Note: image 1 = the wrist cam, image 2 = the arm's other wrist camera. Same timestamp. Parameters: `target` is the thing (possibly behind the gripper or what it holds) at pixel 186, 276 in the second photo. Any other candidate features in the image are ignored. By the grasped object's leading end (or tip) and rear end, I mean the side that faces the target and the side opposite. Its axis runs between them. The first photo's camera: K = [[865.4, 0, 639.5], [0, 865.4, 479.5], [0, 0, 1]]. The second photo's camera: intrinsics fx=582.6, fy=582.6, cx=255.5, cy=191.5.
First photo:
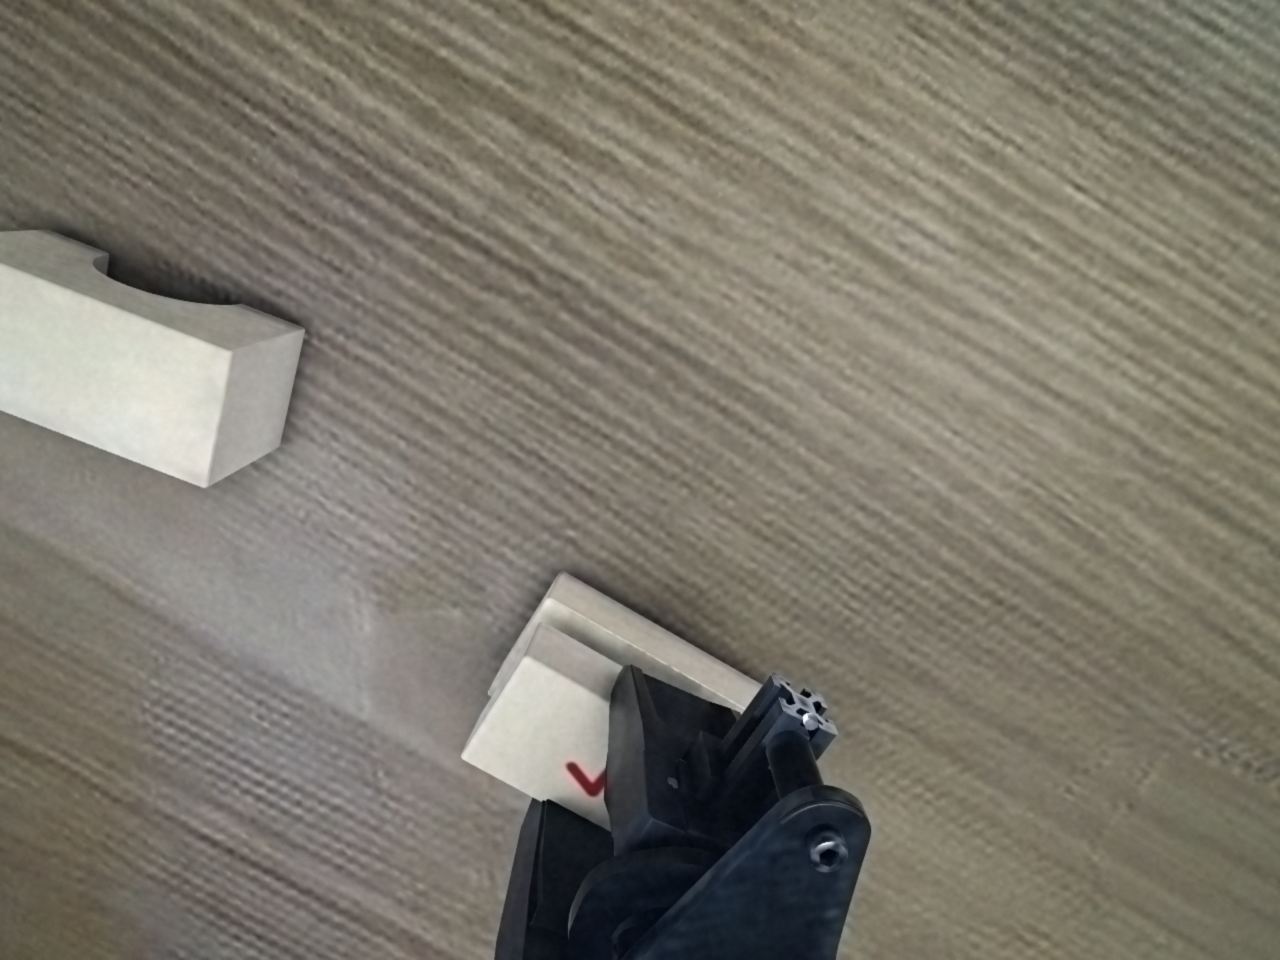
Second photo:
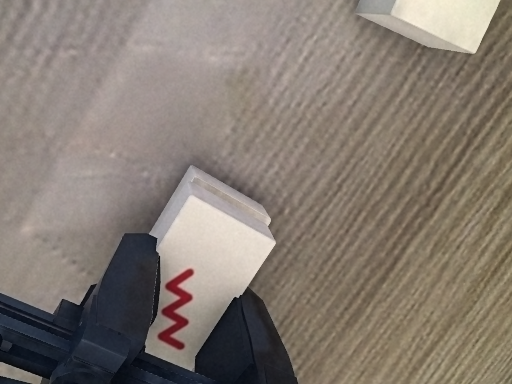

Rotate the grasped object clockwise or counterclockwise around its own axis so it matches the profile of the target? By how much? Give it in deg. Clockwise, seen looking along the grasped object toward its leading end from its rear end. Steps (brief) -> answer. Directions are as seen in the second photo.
Across its leading end, its midline runs from [137, 260] to [218, 299]
Matched to the target, that would run from [137, 260] to [218, 299]
So it's rolled about 0°
So: 0°
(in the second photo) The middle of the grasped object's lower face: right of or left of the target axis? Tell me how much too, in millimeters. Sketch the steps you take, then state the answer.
Leading end at [178, 280], target at [186, 276]
Gap along the axis ≈ 4.3 mm
Pushed straight on, it lands at [177, 274]
Its miss has a component of 8.2 px left
Scale that way ≈ 3.12 px/mm
Offset = 8.2 / 3.12 = 2.6 mm
So: 2.6 mm left
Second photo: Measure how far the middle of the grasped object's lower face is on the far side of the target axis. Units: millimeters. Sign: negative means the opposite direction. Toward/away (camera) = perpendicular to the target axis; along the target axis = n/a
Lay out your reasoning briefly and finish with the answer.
The second photo: leading end at [178, 280], target at [186, 276]
The first photo: leading end at [628, 735], target at [633, 713]
Let g be the gap along the axis, d the offset away from the second photo's camera, and s the offset to the right in the second photo
s ≈ -2.6 mm
In the second photo it looks 0.8 mm out along the axis: 0.43 g + 0.9 d + 0.01 s = 0.8
In the first photo it looks 4.7 mm out along the axis: 0.56 g - 0.28 d - 0.78 s = 4.7
Solving: g = 4.2 mm, d = -1.1 mm
So: -1.1
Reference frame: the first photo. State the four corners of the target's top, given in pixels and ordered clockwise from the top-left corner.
[546, 593], [788, 732], [715, 826], [484, 695]
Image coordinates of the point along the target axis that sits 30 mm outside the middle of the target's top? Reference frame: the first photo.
[613, 803]
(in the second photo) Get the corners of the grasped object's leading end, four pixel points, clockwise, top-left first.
[187, 179], [268, 223], [170, 371], [90, 336]
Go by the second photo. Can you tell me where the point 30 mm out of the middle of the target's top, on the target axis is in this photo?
[194, 322]
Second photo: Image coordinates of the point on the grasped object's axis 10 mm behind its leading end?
[180, 295]
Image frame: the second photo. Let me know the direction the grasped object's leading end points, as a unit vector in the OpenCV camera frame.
[-0.17, -0.30, 0.94]
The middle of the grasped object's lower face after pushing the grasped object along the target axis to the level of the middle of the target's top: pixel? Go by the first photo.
[630, 724]
